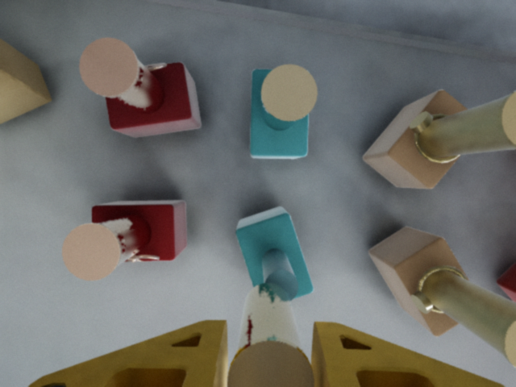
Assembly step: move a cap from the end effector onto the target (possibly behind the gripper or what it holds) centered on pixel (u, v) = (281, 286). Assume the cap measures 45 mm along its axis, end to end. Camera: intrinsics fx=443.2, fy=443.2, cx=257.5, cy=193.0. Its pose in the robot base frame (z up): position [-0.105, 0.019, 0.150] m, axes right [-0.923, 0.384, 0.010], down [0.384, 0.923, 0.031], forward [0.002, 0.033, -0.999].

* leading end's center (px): (267, 305)
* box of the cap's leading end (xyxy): [244, 282, 290, 328]
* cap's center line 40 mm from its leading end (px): (270, 371)
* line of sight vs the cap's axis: 16°
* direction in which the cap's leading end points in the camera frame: [0.01, -0.04, 1.00]
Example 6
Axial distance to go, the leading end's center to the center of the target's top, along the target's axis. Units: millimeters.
Hard to tell when looking along the axis: about 0 to 8 mm. A look from the side would help.
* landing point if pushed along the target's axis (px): (267, 303)
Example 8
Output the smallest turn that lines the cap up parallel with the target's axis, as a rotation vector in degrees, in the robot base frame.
[0, -1, 0]
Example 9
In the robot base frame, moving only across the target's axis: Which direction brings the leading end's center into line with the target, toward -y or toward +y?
-y
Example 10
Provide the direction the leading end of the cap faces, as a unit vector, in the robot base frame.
[-0.02, 0.00, -1.00]
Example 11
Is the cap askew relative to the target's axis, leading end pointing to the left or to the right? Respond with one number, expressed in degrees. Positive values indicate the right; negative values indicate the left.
1
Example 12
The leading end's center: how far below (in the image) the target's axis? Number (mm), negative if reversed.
4.7
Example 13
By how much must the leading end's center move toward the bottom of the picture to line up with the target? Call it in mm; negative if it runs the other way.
-4.7
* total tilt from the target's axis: 1°
